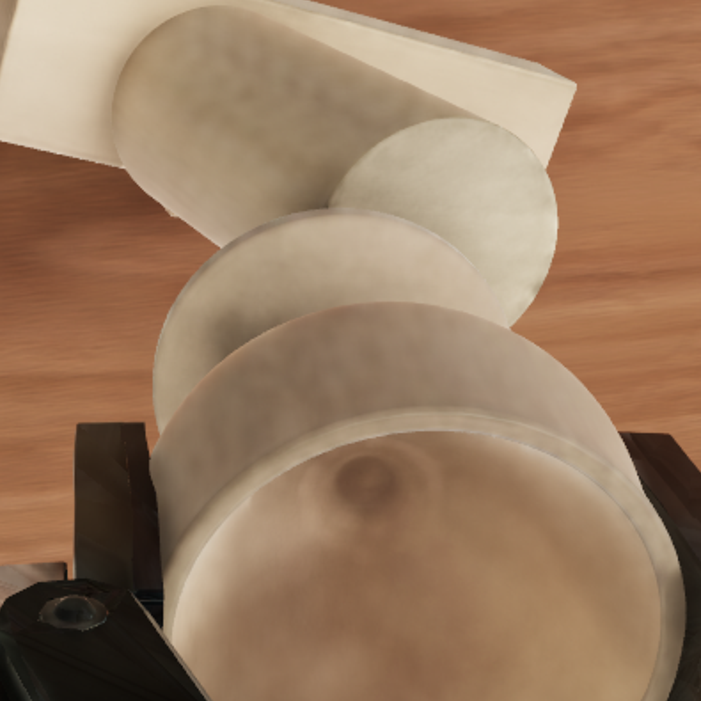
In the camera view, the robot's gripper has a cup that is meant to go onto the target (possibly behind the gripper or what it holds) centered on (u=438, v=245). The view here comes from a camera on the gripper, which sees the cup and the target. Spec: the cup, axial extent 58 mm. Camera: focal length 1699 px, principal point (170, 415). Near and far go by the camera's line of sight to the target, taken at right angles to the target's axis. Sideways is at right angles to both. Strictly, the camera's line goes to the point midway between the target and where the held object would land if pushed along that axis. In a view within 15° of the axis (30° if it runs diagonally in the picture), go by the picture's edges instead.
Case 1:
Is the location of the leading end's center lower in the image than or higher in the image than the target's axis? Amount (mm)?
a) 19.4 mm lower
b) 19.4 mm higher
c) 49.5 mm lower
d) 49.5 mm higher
a
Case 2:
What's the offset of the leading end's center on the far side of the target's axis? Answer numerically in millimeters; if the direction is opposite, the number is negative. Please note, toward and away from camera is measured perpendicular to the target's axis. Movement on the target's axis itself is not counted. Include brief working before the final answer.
Leading end at (330, 373), target at (438, 245)
Gap along the axis ≈ 8.0 mm
Pushed straight on, it lands at (307, 347)
Its miss has a component of 22.0 px nearer to the camera
Scale that way ≈ 7.24 px/mm
Offset = 22.0 / 7.24 = 3.0 mm
So: -3.0
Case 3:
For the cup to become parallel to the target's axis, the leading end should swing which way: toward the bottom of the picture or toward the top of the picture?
Down
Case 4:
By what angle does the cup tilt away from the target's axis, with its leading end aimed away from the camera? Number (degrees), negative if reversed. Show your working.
Leading end at (330, 373)
50 mm back along its center line: (401, 604)
If it were straight, that would be at (519, 590)
The difference has a component of 63.6 px nearer to the camera
At about 8.83 px/mm, that's 63.6 / 8.83 = 7.2 mm
Its rear end leans asin(7.2 / 50) = 8° that way, so its leading end points further from the camera
So: +8
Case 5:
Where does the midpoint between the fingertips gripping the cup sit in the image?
(359, 504)
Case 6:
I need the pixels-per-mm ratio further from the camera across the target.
7.2
